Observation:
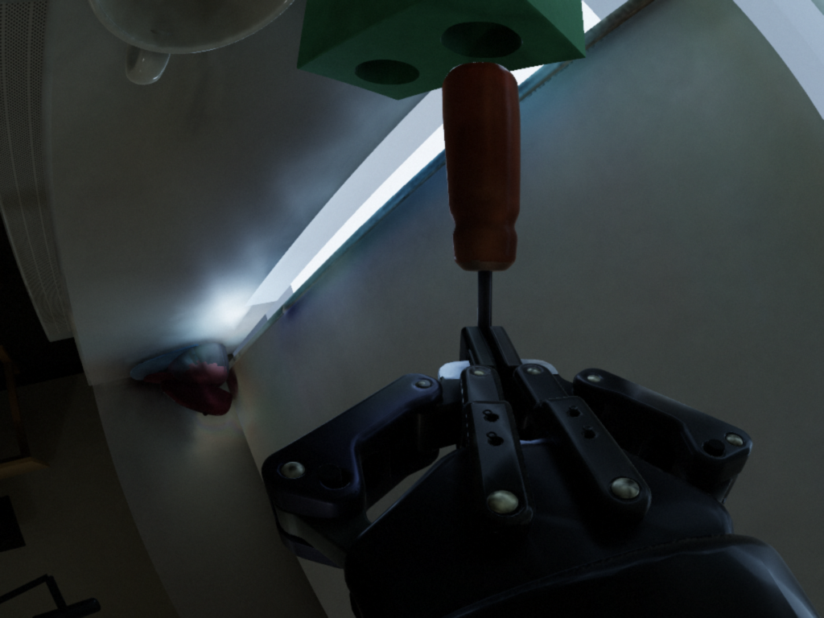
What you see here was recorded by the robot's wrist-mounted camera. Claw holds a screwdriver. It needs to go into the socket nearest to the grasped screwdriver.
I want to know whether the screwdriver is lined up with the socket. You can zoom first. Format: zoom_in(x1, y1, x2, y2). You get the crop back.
zoom_in(190, 0, 610, 420)
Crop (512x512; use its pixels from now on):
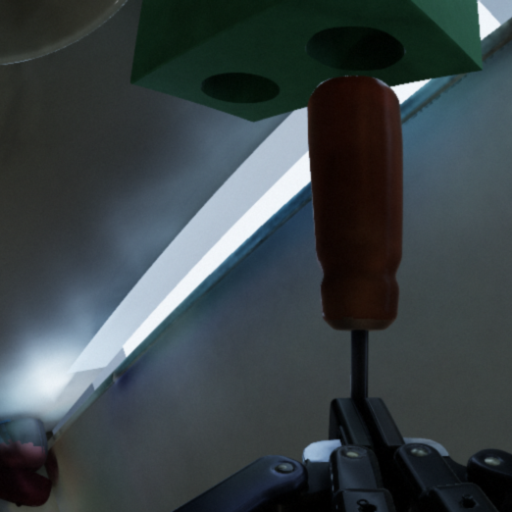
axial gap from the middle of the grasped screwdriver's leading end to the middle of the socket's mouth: 21.9 mm
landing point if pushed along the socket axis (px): [353, 43]
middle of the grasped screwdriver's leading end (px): [352, 94]
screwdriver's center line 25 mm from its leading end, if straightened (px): [350, 157]
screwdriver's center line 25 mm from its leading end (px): [355, 155]
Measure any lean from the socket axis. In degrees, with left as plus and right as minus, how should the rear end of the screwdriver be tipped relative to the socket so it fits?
+4°
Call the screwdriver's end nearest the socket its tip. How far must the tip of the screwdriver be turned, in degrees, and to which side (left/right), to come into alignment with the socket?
4 degrees, right
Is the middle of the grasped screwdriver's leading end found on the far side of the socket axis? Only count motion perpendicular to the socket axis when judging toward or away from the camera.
no
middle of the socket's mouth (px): [355, 50]
